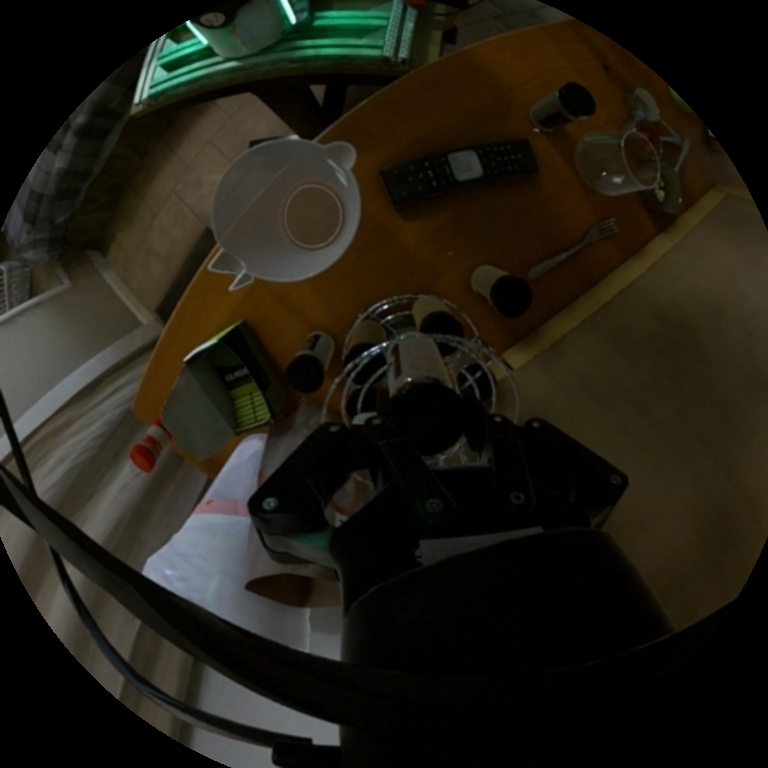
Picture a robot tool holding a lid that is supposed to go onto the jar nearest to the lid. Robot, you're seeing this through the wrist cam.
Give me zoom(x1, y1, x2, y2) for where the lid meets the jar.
zoom(360, 320, 480, 440)
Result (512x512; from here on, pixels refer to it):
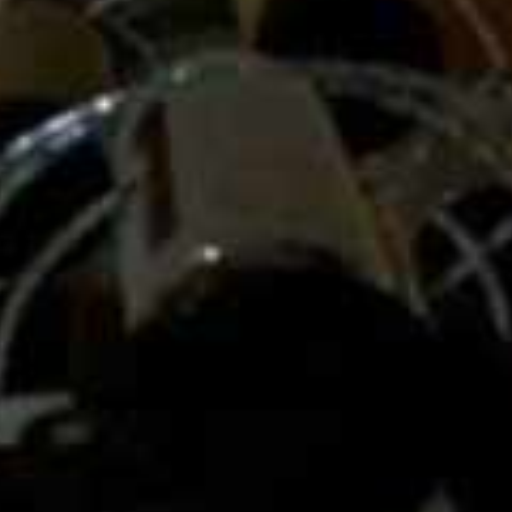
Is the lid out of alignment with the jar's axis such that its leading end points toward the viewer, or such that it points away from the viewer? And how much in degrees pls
Away, 14°
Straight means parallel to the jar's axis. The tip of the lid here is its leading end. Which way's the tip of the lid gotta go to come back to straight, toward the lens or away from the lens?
Toward
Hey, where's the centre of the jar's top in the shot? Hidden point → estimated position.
(269, 364)
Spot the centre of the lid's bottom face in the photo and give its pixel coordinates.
(278, 399)
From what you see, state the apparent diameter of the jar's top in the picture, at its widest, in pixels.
288 px
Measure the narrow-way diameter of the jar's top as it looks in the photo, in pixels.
233 px
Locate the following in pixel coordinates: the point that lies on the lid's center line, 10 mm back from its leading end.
(288, 428)
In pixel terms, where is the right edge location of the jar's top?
(411, 334)
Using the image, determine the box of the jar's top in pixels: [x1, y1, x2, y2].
[124, 238, 410, 474]
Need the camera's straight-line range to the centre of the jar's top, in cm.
17.6 cm
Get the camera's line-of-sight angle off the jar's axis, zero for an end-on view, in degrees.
36°
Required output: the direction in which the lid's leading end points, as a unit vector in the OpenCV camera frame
[0.00, -0.29, 0.96]
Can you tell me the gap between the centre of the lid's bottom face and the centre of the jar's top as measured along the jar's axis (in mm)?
7.9 mm
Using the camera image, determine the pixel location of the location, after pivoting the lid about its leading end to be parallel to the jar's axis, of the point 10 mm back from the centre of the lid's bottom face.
(287, 444)
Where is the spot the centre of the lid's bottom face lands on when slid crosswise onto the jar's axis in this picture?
(275, 396)
